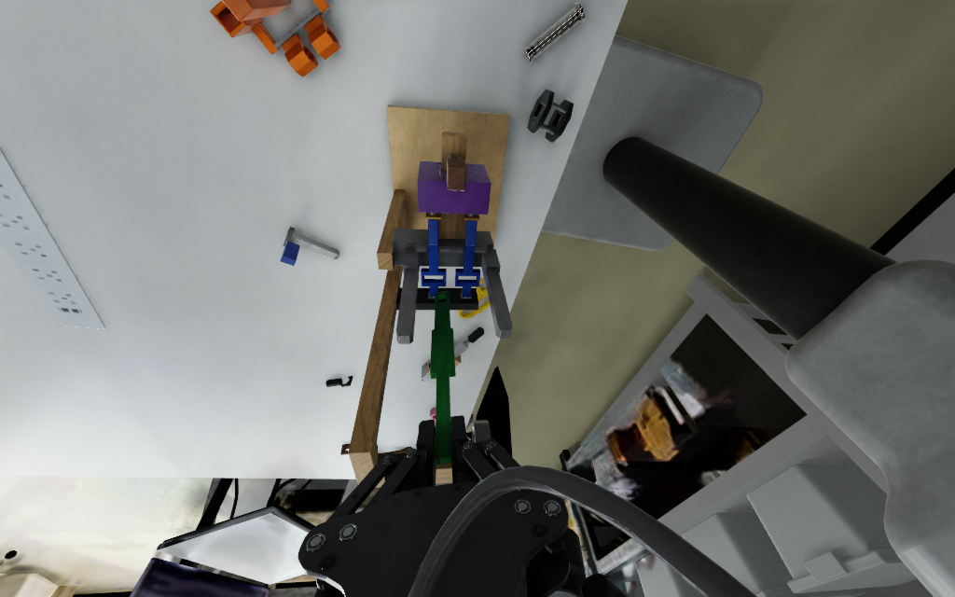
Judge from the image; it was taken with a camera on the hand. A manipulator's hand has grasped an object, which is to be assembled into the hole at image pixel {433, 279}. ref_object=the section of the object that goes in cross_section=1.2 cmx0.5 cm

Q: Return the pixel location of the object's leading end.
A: [442, 292]
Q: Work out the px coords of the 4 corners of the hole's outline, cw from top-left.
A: [423, 275], [443, 276], [443, 282], [423, 282]
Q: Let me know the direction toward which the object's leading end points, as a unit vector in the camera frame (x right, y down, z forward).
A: [-0.09, -0.53, 0.84]
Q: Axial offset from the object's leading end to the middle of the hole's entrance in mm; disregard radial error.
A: 3.9 mm
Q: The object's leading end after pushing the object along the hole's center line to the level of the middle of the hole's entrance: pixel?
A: [442, 290]
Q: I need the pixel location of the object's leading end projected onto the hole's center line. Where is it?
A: [433, 281]
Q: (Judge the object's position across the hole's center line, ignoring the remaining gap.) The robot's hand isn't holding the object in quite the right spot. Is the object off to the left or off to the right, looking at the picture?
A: It's off to the right.
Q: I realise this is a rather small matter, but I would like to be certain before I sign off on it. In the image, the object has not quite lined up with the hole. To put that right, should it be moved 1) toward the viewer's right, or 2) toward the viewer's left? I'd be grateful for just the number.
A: 2
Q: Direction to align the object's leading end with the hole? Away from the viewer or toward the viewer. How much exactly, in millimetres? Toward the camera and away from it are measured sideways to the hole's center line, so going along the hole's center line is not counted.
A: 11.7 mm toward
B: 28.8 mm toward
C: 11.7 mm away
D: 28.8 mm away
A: A
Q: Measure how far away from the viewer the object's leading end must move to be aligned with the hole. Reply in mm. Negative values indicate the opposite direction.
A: -11.7
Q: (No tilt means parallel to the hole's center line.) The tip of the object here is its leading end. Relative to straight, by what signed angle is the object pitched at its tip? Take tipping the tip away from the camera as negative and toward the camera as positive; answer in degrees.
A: -5.7°
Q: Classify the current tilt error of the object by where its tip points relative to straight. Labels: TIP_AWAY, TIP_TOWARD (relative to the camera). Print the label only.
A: TIP_AWAY
